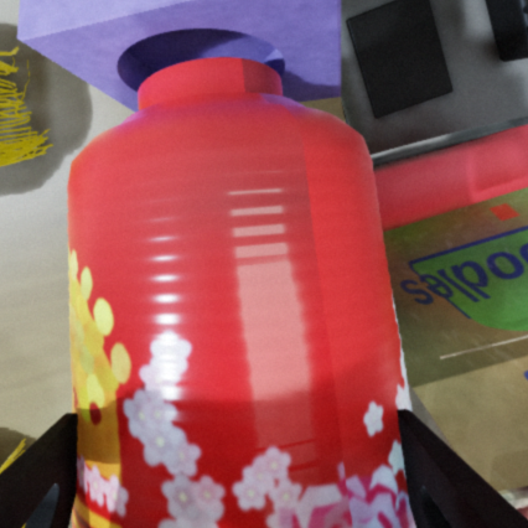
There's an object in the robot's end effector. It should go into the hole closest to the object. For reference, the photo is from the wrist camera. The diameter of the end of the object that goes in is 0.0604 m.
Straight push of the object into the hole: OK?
No. Swing the object's tail end 4° left, pivoting on its leading end. Move the object 3.0 mm left and 7.8 mm closer to the camera. Then guide it straight in.
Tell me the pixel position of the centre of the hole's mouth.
[201, 74]
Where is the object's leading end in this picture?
[209, 90]
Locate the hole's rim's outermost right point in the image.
[284, 73]
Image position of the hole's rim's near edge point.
[200, 28]
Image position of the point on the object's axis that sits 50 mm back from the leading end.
[221, 216]
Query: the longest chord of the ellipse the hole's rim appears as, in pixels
168 px
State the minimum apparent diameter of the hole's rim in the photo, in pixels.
76 px
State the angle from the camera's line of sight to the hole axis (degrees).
65°
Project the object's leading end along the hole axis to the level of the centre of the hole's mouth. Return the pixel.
[209, 83]
